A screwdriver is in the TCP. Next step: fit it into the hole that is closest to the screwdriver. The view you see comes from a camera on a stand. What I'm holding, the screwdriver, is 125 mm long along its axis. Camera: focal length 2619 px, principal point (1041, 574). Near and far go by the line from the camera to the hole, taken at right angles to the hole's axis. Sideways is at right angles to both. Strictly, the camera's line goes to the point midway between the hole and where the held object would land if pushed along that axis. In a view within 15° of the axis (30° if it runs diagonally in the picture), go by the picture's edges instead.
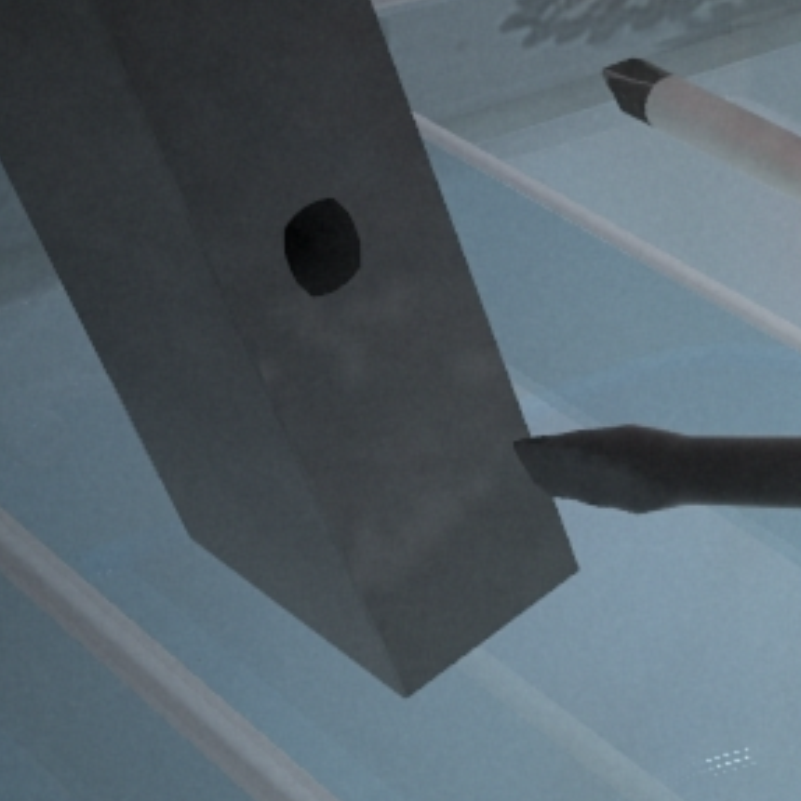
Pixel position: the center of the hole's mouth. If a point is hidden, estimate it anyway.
(323, 247)

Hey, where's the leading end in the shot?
(529, 467)

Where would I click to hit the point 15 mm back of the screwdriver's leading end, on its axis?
(676, 470)

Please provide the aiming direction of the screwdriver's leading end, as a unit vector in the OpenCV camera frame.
[-0.74, -0.04, 0.67]

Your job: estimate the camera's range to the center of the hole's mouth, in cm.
18.4 cm

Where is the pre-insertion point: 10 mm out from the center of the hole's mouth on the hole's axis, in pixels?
(408, 299)

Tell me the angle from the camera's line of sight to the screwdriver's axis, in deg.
36.4

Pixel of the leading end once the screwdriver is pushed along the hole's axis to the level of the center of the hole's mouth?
(358, 359)

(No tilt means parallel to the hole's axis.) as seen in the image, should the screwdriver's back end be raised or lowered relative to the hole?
it should be lowered.

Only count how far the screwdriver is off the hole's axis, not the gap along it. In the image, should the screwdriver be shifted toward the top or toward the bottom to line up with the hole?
Toward the top

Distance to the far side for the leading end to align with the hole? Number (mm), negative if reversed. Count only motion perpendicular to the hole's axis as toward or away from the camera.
-7.7

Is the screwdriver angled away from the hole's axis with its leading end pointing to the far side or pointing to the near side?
Far side

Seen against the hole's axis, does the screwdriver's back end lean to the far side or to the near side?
Near side

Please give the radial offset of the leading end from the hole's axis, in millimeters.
9.3
